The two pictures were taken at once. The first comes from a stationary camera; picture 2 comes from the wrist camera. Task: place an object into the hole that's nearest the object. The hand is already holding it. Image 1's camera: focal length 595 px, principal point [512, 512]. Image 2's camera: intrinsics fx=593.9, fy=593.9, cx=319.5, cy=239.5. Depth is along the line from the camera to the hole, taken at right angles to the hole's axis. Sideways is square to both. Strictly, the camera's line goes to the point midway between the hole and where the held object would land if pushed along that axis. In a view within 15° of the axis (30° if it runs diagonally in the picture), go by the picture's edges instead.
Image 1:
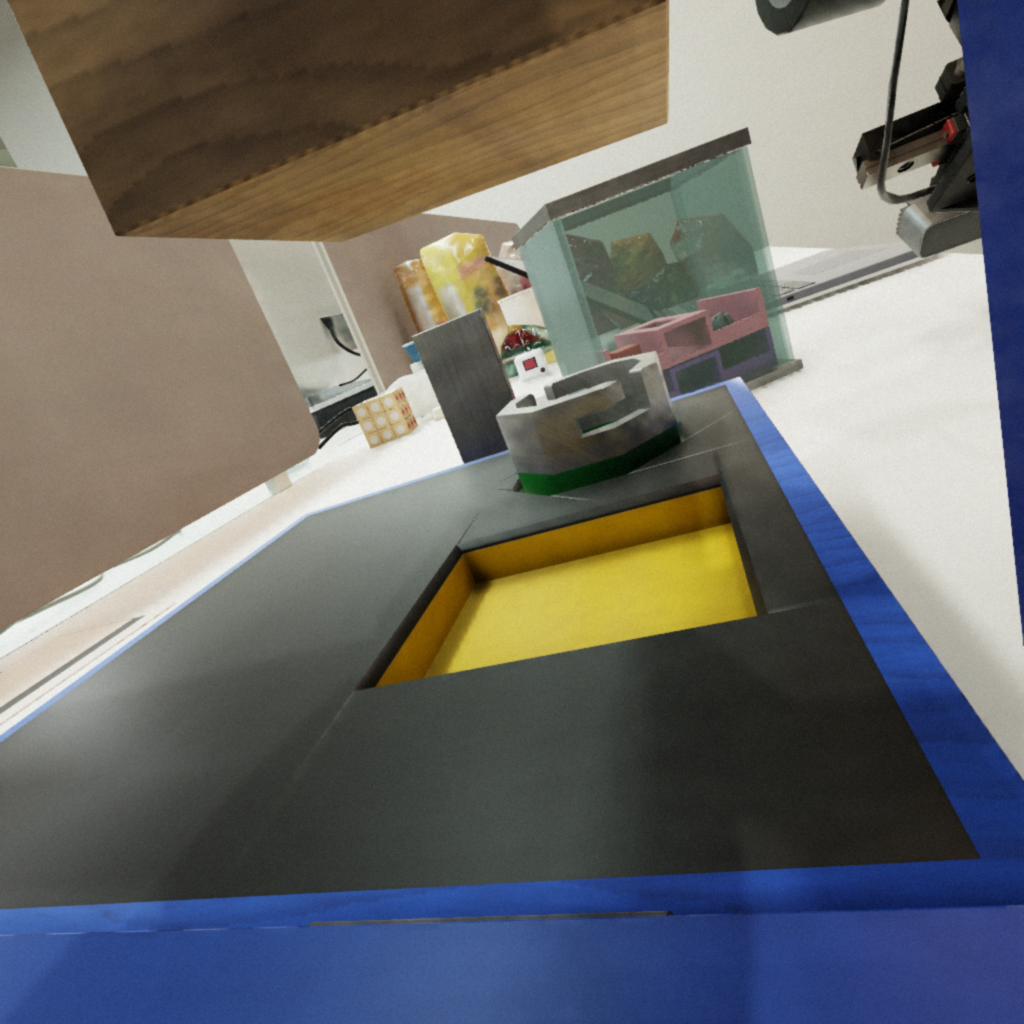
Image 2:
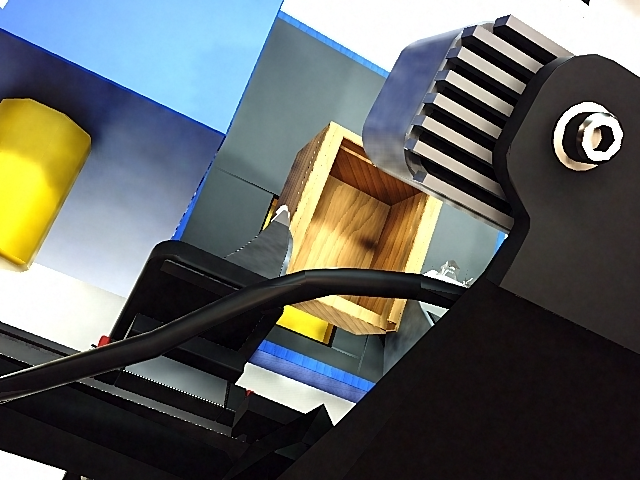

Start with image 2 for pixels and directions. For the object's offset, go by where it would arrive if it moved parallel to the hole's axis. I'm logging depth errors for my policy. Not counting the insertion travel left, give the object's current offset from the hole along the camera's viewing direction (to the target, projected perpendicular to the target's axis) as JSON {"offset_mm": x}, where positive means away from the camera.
{"offset_mm": -12.9}

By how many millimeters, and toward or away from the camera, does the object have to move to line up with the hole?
12.9 mm away from the camera.

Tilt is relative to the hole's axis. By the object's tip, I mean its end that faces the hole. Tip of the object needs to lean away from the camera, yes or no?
No

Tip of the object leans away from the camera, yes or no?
Yes

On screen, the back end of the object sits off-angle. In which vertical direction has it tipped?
Down

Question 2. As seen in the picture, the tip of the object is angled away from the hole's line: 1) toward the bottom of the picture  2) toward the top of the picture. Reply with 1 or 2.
2

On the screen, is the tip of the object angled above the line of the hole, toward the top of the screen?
Yes
